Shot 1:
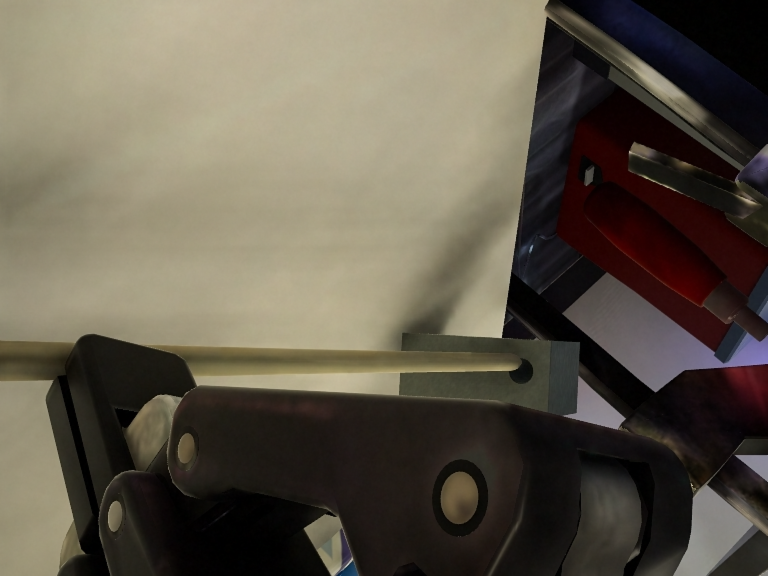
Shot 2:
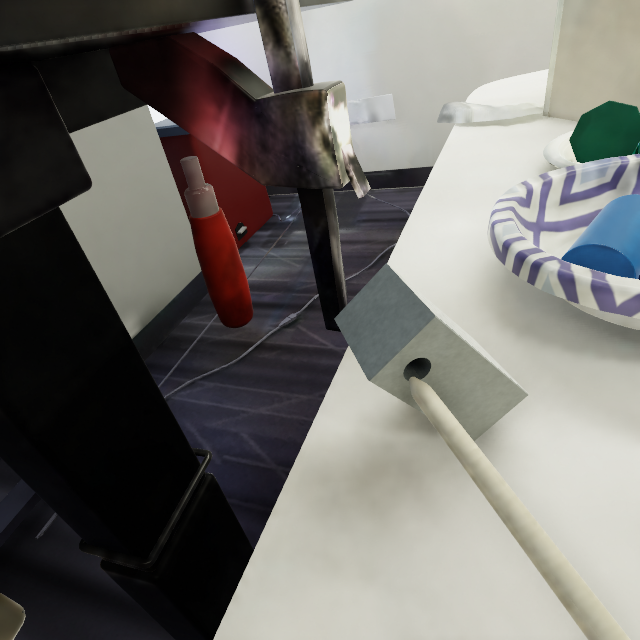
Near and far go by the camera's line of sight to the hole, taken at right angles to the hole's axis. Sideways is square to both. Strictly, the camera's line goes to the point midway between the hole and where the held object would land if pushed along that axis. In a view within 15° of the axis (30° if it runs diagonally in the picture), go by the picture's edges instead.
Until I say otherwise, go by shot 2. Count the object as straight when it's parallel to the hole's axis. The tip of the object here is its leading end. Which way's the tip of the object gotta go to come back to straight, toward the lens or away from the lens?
Away
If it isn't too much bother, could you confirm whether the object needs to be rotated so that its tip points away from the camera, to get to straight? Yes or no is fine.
Yes
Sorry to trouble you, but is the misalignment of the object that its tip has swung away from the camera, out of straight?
No
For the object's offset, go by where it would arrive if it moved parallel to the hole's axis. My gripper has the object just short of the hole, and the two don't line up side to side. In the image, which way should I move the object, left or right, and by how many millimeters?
Right, 2.7 mm
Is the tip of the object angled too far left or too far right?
Too far left
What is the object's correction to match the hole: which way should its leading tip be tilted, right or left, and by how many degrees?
Right, 2 degrees
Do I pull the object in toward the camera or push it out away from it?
Pull it in toward the camera, 1.2 mm.
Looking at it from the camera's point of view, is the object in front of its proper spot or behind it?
behind
